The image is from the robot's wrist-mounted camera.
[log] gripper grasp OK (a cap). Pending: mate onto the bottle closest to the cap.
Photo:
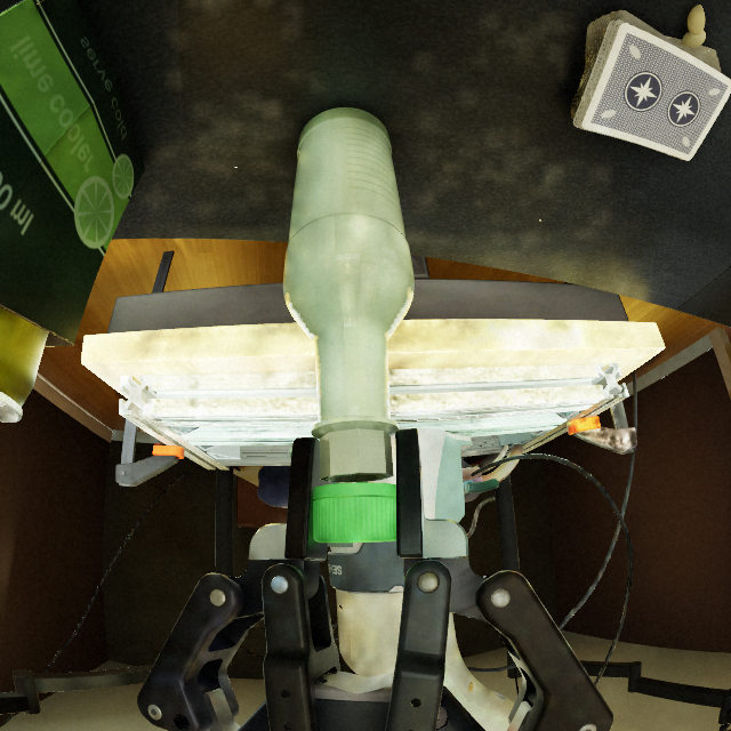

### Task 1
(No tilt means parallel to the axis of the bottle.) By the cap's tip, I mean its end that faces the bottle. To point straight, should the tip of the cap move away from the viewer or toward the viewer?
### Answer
toward
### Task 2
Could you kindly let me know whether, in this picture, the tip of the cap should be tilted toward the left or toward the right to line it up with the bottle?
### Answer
The tip should be tilted toward the left.
